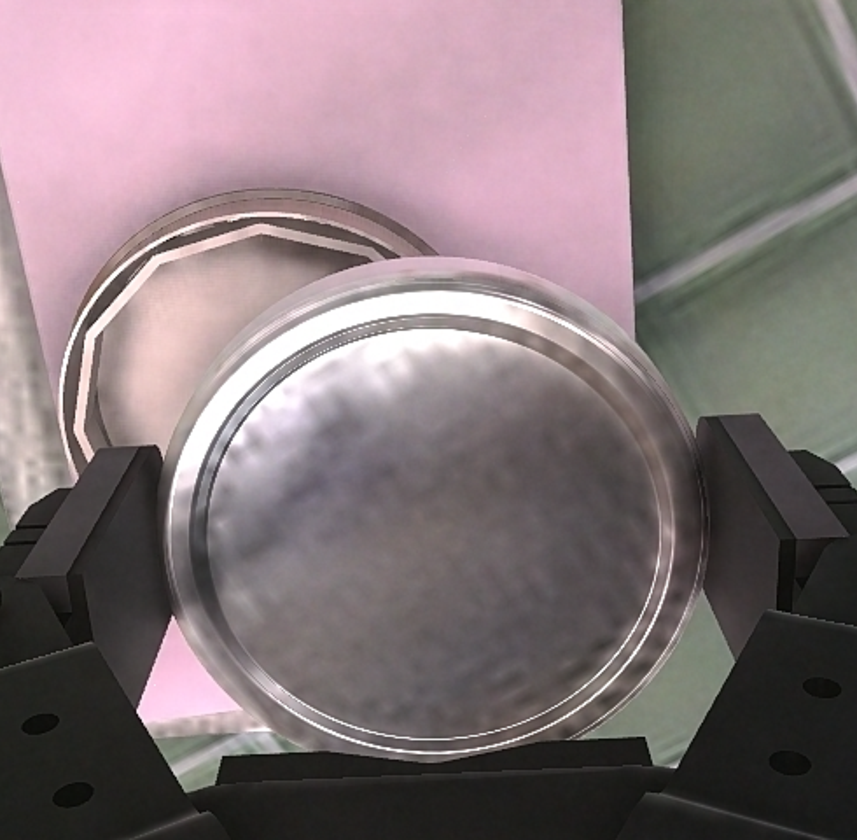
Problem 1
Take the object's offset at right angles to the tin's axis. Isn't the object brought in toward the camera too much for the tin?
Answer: Yes
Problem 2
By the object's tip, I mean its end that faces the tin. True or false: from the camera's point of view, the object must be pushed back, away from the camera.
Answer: True
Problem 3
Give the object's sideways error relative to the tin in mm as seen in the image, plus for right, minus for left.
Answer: +21.8 mm
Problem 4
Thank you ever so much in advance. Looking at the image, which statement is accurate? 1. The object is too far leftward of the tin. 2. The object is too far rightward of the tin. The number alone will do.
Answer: 2
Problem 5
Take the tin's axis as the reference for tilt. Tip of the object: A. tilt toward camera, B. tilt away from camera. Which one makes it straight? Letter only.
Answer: A
